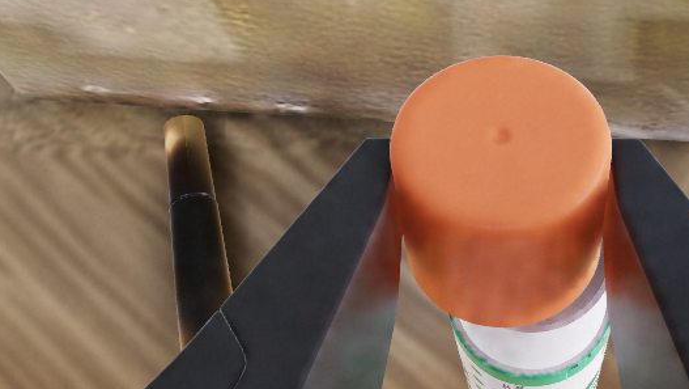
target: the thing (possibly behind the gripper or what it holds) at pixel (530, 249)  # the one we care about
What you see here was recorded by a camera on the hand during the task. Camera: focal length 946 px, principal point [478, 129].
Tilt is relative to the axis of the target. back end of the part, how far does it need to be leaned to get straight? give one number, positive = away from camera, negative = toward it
-9.0°
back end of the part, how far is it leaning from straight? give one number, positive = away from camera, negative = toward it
+9.0°
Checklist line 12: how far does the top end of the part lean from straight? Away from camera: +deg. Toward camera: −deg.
9.0°
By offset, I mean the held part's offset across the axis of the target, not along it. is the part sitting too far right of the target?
no
